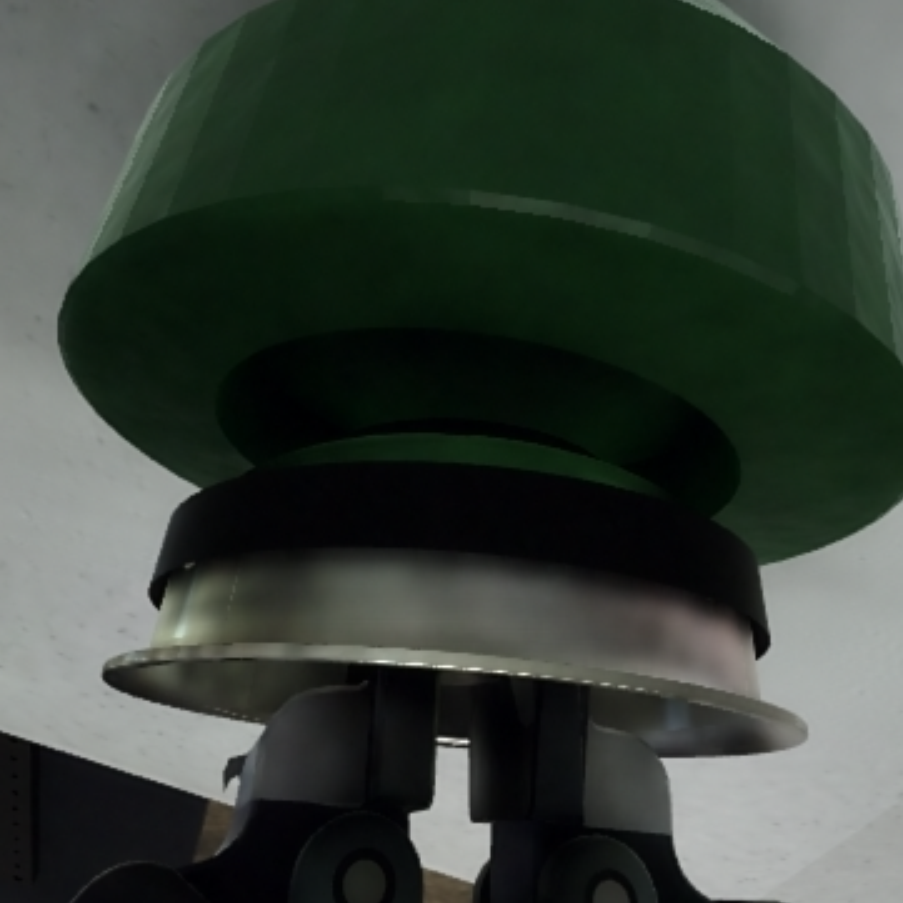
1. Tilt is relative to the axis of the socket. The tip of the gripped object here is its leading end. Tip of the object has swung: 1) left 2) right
1

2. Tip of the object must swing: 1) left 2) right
2

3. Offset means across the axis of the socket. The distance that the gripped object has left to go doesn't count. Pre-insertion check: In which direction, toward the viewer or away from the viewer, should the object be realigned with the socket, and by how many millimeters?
Away from the viewer, 5.7 mm
